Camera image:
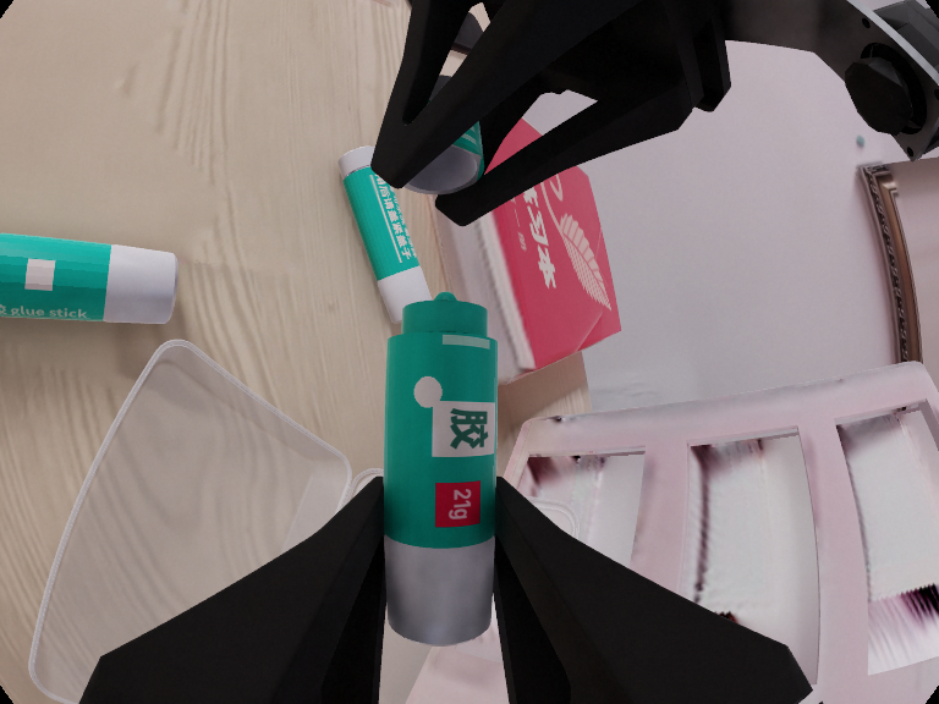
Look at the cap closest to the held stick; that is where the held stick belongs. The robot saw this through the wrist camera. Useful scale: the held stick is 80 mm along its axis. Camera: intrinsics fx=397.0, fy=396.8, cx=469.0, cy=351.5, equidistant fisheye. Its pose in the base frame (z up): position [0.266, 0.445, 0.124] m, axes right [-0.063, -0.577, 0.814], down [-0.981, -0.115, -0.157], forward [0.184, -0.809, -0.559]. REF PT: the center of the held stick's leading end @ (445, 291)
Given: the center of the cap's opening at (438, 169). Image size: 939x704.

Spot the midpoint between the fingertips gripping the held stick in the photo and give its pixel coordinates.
(438, 496)
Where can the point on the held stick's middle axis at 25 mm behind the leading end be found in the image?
(443, 400)
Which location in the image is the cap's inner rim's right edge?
(477, 168)
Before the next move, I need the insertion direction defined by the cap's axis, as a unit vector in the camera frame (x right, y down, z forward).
[-0.08, -0.98, 0.19]
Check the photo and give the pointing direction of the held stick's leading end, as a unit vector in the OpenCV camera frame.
[0.01, -0.99, 0.15]
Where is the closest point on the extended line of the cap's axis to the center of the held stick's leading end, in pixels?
(446, 295)
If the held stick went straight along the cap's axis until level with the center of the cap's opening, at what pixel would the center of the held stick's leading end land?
(438, 164)
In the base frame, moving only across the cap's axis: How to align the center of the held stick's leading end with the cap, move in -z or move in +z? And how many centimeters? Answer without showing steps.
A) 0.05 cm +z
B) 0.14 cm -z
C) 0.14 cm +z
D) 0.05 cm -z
B
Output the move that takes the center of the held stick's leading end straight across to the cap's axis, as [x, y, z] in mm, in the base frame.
[0.0, -1.9, -1.4]
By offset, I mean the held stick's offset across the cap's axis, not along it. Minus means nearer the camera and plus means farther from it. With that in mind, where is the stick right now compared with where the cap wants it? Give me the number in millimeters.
-2.4 mm
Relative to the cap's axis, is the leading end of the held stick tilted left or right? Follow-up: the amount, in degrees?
4.9° right
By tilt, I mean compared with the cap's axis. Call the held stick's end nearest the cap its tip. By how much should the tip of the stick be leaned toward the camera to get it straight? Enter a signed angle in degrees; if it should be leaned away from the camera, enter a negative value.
-2.6°
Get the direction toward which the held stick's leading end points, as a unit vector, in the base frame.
[1.00, -0.02, 0.08]
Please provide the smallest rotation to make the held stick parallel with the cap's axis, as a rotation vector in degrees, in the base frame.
[0, 5, 1]
